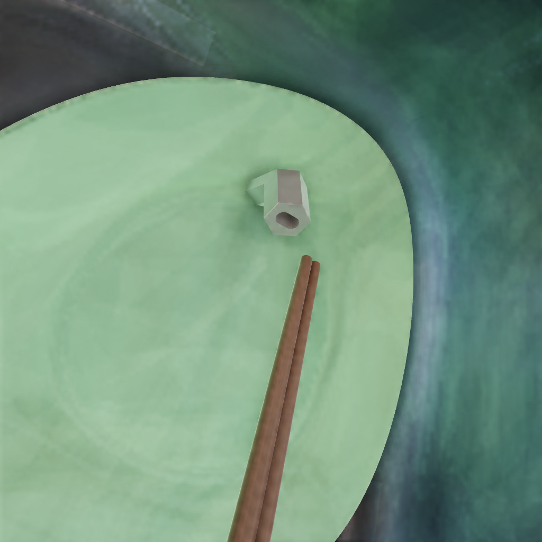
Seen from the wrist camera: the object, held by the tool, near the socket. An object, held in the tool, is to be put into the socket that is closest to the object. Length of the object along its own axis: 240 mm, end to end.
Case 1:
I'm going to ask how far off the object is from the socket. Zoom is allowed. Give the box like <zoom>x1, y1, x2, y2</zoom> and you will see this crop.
<zoom>220, 150, 380, 310</zoom>
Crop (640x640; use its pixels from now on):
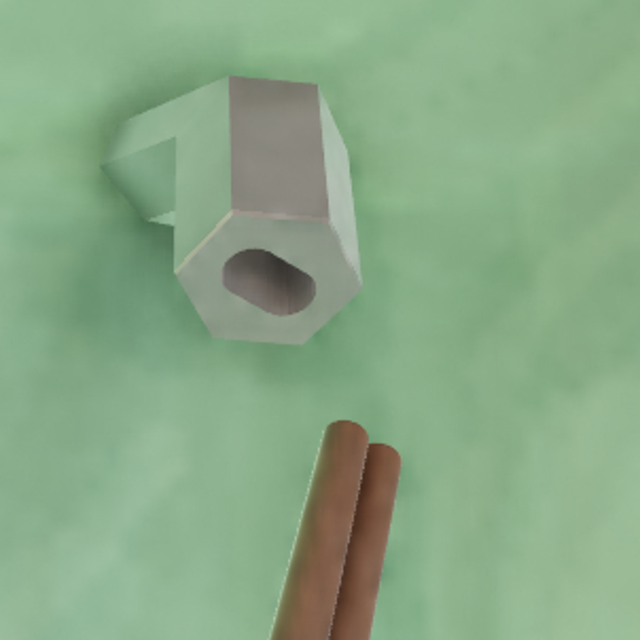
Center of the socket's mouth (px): (268, 283)
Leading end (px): (363, 443)
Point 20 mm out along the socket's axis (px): (275, 429)
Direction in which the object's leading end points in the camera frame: [0.23, -0.76, 0.60]
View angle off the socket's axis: 41.1 degrees
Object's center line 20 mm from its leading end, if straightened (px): (382, 632)
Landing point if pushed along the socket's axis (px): (345, 259)
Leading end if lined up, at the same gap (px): (277, 466)
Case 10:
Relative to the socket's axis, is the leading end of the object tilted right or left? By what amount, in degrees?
Right, 13.7 degrees
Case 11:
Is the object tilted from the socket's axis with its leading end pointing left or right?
Right
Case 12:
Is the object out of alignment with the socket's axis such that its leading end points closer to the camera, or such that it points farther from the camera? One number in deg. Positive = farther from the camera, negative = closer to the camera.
-1.5
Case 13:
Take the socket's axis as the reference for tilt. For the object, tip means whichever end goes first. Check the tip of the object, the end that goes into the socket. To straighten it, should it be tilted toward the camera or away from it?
Away from it
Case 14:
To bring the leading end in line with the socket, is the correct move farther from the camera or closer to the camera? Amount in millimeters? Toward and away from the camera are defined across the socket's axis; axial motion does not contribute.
Farther, 2.3 mm
